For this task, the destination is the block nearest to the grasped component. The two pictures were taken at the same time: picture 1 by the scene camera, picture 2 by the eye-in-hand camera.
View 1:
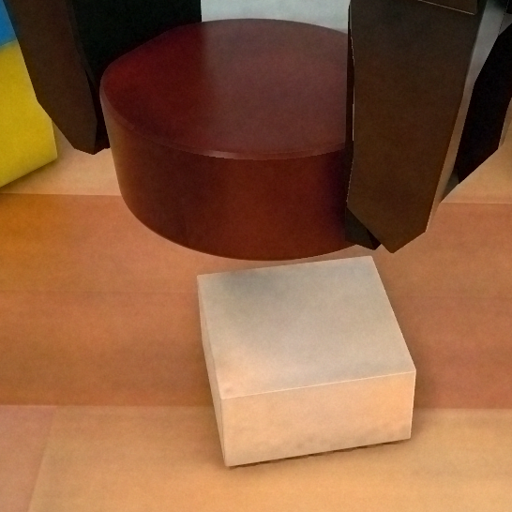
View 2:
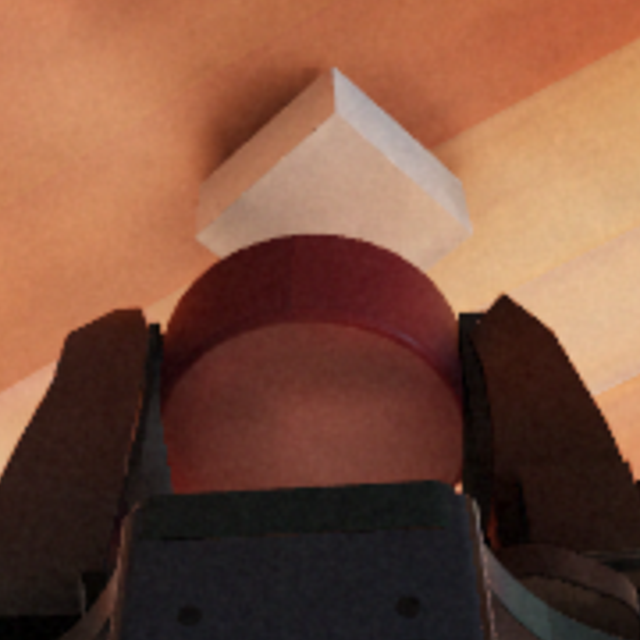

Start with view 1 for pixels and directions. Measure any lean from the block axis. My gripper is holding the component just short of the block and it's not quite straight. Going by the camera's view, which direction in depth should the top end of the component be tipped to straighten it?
Toward the camera
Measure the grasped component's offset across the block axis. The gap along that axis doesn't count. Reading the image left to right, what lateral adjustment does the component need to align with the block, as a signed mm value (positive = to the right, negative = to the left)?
+5 mm
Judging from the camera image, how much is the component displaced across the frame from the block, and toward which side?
5 mm toward the left
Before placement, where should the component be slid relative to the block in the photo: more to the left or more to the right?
It should be slid more to the right.
